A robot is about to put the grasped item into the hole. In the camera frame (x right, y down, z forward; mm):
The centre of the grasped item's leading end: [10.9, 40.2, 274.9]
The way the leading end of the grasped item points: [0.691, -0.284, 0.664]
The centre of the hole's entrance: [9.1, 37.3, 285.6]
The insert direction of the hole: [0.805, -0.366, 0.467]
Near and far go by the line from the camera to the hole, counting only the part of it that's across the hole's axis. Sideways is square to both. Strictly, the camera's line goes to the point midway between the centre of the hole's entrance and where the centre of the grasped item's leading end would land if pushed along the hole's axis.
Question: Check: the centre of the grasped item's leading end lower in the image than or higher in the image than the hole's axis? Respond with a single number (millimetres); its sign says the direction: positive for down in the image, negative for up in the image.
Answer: 5

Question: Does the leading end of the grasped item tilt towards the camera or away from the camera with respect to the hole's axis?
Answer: Away

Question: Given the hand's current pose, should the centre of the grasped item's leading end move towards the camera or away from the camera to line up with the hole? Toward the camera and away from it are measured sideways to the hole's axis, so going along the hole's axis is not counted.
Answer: Away
